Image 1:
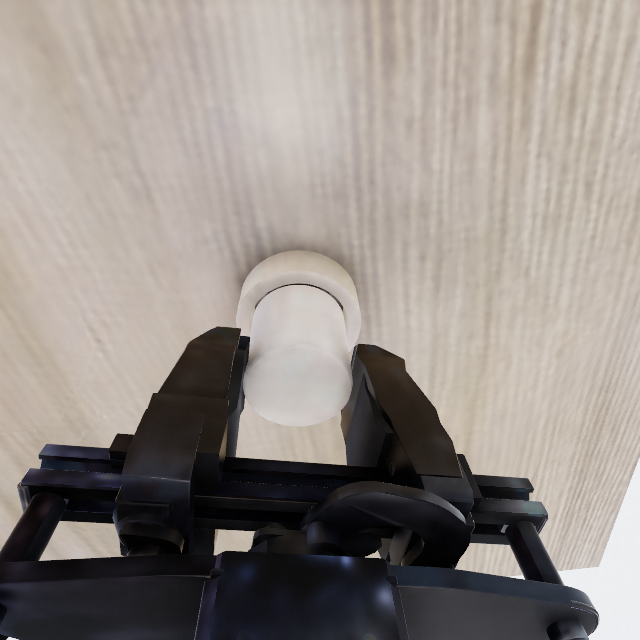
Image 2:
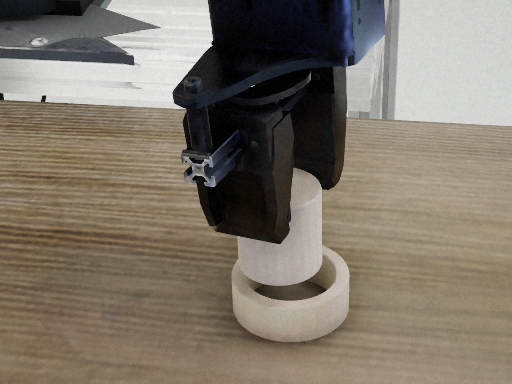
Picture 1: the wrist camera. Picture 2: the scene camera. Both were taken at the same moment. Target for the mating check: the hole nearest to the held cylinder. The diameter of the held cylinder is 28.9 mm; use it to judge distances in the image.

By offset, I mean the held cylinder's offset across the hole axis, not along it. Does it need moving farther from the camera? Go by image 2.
No.
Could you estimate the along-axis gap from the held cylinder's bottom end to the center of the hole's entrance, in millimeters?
3.8 mm
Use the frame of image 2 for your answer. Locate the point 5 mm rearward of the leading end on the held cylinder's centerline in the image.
[280, 249]
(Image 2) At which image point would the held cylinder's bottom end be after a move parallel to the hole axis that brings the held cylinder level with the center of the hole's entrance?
[280, 270]
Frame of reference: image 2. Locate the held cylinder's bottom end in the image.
[280, 261]
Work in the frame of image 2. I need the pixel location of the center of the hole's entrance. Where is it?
[290, 271]
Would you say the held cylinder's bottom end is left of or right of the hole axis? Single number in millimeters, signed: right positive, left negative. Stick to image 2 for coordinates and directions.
-3.4
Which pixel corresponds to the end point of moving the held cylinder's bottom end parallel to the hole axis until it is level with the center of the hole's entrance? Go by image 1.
[298, 317]
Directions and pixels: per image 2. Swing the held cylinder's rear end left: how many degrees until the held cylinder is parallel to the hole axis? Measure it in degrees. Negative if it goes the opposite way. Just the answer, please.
-1
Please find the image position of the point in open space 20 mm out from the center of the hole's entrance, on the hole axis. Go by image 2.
[289, 223]
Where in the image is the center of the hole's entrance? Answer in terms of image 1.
[299, 326]
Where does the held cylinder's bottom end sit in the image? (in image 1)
[298, 324]
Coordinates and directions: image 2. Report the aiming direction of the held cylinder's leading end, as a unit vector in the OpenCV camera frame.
[0.04, 0.85, 0.52]
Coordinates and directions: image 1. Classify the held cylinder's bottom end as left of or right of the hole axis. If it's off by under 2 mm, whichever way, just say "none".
none
